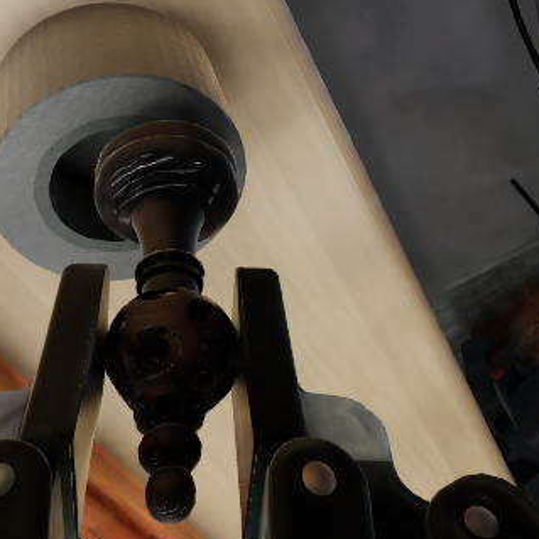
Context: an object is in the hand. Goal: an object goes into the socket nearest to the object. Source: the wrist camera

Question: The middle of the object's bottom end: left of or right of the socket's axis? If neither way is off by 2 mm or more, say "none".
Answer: Right

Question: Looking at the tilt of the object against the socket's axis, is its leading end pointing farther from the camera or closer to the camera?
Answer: Closer

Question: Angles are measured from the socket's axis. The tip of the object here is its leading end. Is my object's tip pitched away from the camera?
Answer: No.

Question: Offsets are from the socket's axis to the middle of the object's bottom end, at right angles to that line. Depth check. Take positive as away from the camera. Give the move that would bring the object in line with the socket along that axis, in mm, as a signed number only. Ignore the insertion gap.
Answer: +9

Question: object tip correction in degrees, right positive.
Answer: -9

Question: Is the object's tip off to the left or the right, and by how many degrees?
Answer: The right, 9°
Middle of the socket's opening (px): x=121, y=187
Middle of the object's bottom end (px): x=167, y=169
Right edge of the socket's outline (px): x=191, y=171
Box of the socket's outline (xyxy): [48, 128, 191, 241]
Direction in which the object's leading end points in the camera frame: [-0.10, -0.62, 0.78]
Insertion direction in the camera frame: [-0.25, -0.52, 0.82]
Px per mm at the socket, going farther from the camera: 3.7
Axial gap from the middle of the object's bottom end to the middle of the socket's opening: 0.009 m
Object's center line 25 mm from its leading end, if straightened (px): x=188, y=252
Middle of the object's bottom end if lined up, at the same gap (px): x=126, y=213
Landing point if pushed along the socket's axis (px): x=160, y=145
